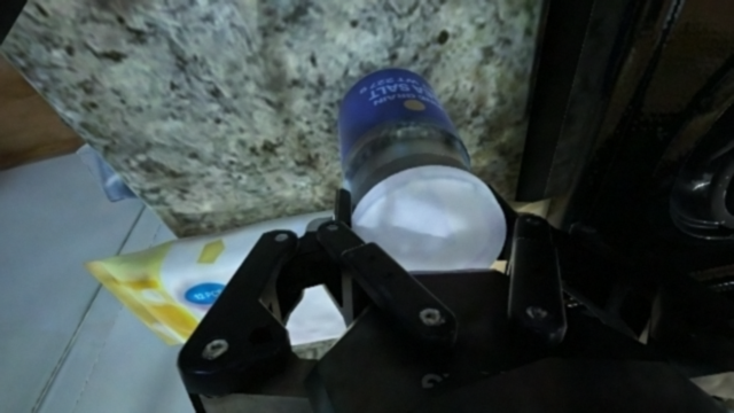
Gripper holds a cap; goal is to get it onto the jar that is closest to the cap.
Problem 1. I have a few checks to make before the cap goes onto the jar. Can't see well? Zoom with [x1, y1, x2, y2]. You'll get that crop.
[300, 140, 510, 350]
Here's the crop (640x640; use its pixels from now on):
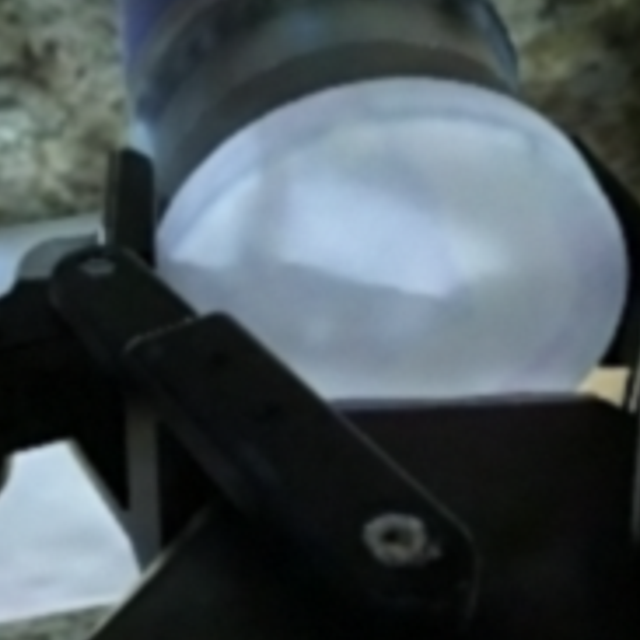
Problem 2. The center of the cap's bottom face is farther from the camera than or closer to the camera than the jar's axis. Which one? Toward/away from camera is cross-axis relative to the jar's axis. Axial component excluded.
Farther
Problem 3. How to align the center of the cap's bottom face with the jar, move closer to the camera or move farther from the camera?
Closer
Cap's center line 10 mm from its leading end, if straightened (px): (389, 332)
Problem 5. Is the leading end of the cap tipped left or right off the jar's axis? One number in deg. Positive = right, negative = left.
1
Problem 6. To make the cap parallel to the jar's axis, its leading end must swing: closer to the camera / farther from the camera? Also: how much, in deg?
Closer, 10 deg
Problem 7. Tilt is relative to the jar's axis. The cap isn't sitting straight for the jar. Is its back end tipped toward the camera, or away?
Toward
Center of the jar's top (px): (345, 197)
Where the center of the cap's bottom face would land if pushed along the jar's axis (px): (350, 209)
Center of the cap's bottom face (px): (372, 279)
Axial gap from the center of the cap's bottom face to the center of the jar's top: 14.8 mm
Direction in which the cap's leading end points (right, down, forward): [-0.05, -0.56, 0.82]
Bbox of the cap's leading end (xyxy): [147, 78, 600, 435]
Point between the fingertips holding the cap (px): (334, 182)
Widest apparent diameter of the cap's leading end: 464 px
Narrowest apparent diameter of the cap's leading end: 347 px
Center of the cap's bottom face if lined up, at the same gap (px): (367, 267)
